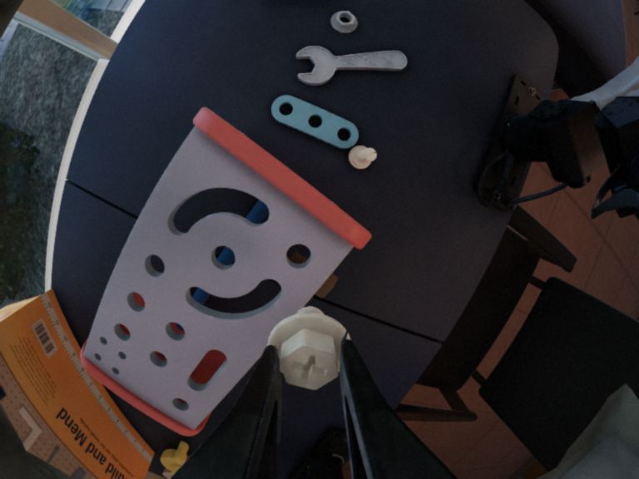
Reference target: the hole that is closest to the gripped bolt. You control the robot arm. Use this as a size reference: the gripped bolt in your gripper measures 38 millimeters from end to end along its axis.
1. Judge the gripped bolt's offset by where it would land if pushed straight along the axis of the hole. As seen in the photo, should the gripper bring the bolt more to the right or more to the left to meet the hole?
It should bring it more to the left.
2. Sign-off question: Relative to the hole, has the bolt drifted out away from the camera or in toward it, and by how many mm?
Out away from the camera, 16.6 mm
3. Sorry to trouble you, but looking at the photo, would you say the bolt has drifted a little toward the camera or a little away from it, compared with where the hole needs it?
away
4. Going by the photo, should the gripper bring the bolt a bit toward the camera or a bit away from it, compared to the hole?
A bit toward the camera, 16.6 mm.
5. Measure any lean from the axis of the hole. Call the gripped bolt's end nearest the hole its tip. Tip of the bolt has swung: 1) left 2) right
2
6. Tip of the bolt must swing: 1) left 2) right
1
